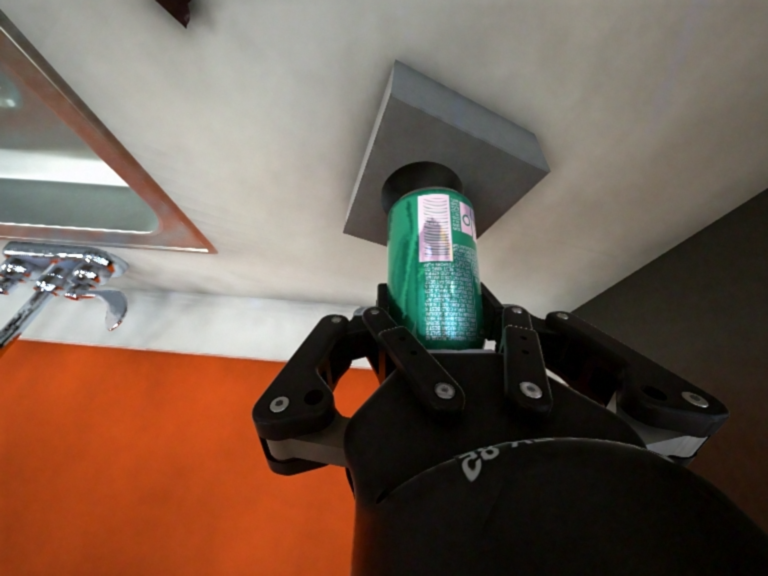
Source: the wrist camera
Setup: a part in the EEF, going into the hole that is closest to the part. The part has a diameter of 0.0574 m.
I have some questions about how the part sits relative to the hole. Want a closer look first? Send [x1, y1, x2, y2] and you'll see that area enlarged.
[250, 110, 570, 430]
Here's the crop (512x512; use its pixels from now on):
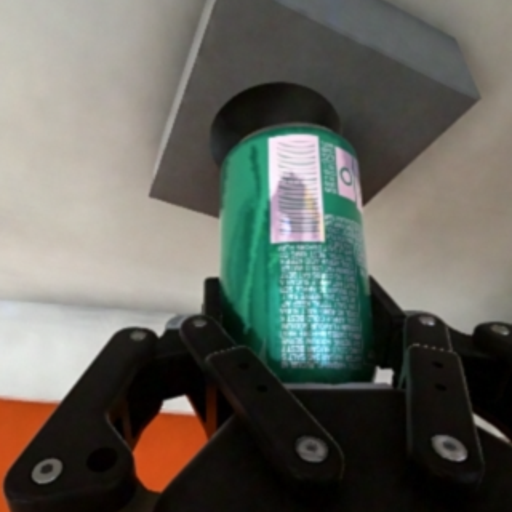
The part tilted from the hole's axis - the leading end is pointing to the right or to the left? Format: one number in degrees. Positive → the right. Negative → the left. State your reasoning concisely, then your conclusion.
Leading end at (286, 157)
50 mm back along its center line: (290, 266)
If it were straight, that would be at (288, 251)
The difference has a component of 3.2 px to the right
At about 2.64 px/mm, that's 3.2 / 2.64 = 1.2 mm
Its back end leans asin(1.2 / 50) = 1° that way, so its leading end points to the left
So: -1
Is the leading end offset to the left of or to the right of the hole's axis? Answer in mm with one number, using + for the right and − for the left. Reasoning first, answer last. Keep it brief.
Leading end at (286, 157), hole at (273, 144)
Gap along the axis ≈ 8.2 mm
Pushed straight in, it lands at (286, 144)
Its miss has a component of 12.5 px to the right
Scale that way ≈ 2.28 px/mm
Offset = 12.5 / 2.28 = 5.5 mm
So: 5.5
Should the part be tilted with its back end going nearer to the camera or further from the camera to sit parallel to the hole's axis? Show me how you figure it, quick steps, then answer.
If it were straight, the part would be seen about 42° from end-on
It's seen about 57° from end-on
Its back end leans 57 - 42 = 15° further from the camera, so its leading end points nearer to the camera
So: Nearer
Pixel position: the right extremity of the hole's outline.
(341, 139)
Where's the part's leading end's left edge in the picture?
(231, 161)
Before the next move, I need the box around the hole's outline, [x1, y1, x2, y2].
[209, 82, 341, 190]
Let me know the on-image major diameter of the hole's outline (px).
134 px
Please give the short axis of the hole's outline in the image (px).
107 px
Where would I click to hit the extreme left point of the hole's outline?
(209, 148)
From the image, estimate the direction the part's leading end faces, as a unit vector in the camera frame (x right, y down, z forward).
[0.01, -0.97, 0.26]
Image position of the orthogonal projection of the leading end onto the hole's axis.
(273, 156)
